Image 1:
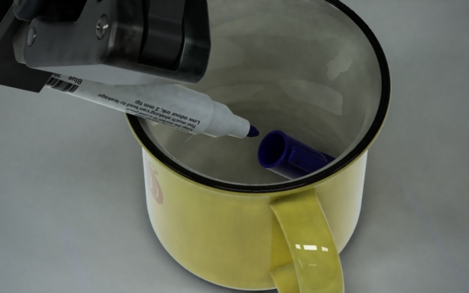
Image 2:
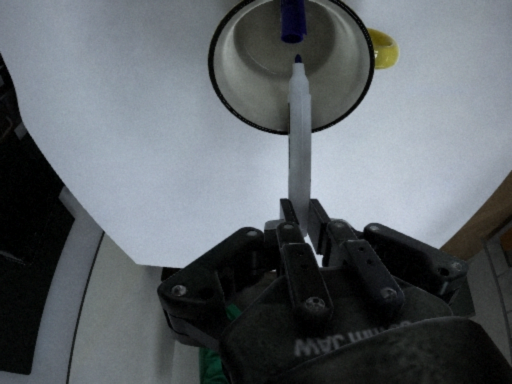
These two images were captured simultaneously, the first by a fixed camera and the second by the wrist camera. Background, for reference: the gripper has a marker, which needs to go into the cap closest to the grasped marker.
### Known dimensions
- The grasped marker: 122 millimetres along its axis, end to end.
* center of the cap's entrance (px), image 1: [272, 148]
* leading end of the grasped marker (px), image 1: [258, 133]
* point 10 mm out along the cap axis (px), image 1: [254, 140]
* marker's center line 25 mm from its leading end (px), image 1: [207, 116]
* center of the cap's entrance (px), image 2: [291, 38]
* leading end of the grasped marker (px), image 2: [297, 54]
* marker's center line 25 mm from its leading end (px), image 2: [299, 89]
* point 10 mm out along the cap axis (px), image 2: [292, 50]
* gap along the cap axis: 15.6 mm
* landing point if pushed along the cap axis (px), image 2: [297, 34]
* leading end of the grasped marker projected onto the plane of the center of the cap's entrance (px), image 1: [285, 147]

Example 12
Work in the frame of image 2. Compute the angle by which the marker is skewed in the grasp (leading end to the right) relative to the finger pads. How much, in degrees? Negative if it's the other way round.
0

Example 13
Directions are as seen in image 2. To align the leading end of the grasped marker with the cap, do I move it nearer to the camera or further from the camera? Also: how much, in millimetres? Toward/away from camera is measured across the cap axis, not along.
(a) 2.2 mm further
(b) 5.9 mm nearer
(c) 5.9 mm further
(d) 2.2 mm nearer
c

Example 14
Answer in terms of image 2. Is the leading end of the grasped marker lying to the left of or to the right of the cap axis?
right

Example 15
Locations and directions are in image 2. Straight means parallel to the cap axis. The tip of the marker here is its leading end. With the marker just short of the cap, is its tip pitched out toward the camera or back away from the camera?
Out toward the camera

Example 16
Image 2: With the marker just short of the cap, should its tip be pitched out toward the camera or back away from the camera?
Back away from the camera

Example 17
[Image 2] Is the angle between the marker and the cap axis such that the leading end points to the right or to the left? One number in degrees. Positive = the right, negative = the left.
-1

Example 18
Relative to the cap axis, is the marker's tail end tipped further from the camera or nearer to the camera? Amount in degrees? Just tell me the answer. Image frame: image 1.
3° further

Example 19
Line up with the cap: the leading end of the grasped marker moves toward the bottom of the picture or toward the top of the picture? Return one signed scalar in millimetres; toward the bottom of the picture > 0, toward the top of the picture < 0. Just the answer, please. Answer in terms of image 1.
2.8

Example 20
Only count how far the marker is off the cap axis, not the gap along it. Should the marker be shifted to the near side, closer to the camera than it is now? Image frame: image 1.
No
